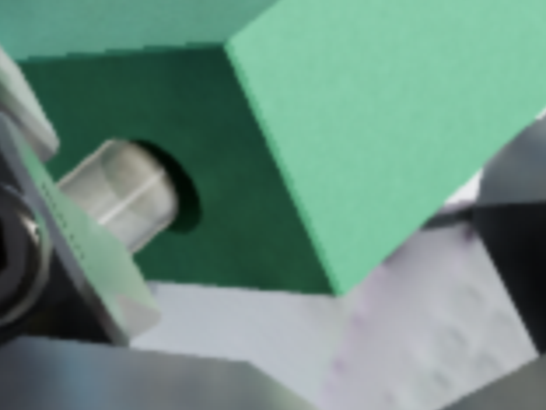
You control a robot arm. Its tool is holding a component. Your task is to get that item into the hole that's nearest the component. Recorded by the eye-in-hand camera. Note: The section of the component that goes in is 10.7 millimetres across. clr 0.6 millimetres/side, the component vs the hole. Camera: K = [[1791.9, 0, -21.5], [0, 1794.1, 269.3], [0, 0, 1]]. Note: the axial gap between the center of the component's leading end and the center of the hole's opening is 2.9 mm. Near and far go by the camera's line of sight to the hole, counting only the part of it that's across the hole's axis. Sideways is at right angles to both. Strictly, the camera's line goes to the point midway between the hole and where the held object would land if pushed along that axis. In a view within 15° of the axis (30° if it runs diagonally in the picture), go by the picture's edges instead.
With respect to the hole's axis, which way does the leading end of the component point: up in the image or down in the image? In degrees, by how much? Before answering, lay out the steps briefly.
Leading end at (138, 181)
10 mm back along its center line: (75, 234)
If it were straight, that would be at (74, 233)
The difference has a component of 1.8 px down in the image
At about 9.67 px/mm, that's 1.8 / 9.67 = 0.2 mm
Its tail end leans asin(0.2 / 10) = 1° that way, so its leading end points up in the image
So: 1° up
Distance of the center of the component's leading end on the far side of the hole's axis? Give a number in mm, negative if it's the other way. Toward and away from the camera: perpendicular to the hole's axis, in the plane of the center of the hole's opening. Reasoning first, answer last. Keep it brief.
Leading end at (138, 181), hole at (158, 186)
Gap along the axis ≈ 2.9 mm
Pushed straight in, it lands at (156, 167)
Its miss has a component of 10.7 px towards the camera
Scale that way ≈ 5.05 px/mm
Offset = 10.7 / 5.05 = 2.1 mm
So: -2.1
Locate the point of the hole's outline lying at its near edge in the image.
(183, 167)
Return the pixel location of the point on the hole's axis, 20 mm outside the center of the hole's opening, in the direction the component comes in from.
(30, 291)
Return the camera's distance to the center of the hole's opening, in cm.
19.4 cm
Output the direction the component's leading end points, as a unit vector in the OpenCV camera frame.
[0.69, -0.57, 0.45]
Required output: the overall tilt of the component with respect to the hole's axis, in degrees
1
